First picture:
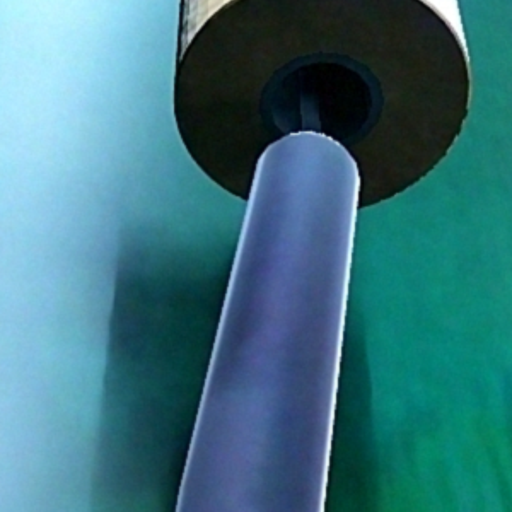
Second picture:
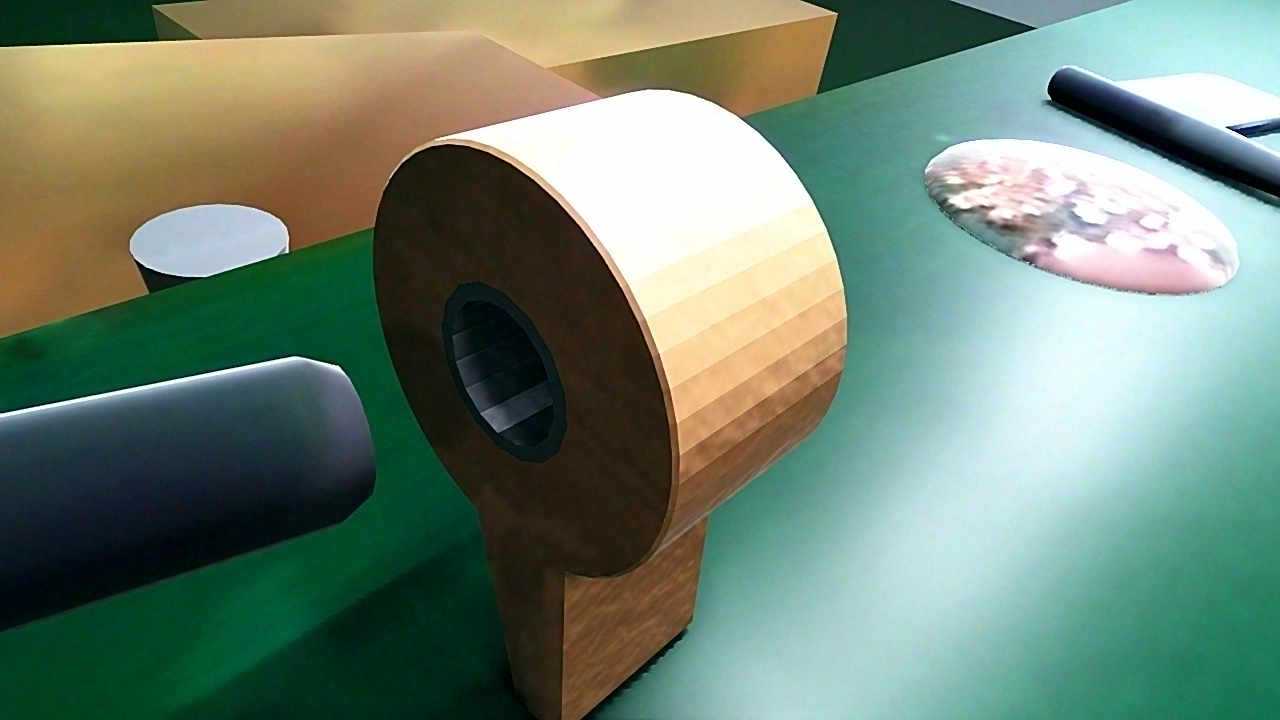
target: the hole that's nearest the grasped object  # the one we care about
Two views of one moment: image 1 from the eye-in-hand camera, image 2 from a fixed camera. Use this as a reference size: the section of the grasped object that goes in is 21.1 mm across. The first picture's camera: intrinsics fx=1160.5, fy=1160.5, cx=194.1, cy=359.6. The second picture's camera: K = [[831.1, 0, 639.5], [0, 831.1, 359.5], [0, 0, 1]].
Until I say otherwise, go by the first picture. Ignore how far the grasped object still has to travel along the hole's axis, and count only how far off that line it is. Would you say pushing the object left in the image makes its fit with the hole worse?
Yes
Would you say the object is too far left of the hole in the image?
Yes
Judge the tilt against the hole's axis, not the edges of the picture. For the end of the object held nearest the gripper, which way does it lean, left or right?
left
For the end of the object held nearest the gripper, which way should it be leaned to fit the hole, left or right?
right
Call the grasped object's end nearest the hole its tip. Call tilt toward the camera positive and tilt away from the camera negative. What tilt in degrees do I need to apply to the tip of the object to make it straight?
+9°
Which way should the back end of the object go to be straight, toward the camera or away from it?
Away from the camera, by 9°.
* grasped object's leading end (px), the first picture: (308, 169)
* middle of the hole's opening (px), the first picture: (321, 105)
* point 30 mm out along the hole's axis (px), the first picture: (327, 195)
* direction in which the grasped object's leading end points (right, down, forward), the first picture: [0.16, -0.65, 0.75]
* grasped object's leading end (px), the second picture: (348, 433)
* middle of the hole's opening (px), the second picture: (500, 374)
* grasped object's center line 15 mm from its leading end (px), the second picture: (219, 466)
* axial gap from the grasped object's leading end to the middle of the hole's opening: 21.6 mm
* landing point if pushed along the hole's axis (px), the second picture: (485, 369)
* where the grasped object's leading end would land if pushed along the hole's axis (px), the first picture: (305, 105)
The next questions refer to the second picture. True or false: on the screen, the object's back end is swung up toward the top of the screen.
True
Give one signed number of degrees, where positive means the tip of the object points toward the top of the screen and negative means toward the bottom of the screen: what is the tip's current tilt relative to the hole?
-11
